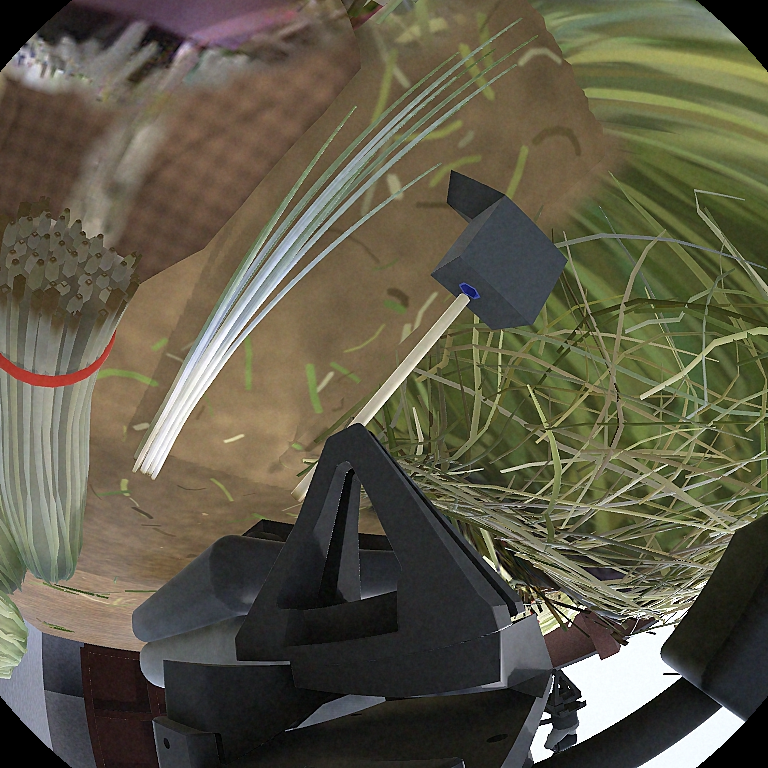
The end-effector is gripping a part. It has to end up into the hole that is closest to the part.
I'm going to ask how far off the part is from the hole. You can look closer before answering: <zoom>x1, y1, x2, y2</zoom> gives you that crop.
<zoom>390, 240, 490, 340</zoom>
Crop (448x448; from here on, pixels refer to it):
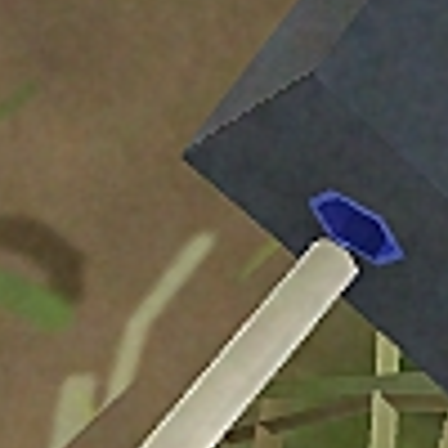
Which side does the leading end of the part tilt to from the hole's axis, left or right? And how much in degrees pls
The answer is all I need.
5 degrees right
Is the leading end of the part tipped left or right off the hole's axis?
right
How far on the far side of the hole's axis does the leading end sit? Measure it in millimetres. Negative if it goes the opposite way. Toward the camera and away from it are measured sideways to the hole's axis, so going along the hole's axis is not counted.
0
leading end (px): (335,257)
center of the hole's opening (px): (355,228)
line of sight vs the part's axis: 62 degrees
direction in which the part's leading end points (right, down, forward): [0.64, -0.75, 0.14]
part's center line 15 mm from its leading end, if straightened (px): (246,386)
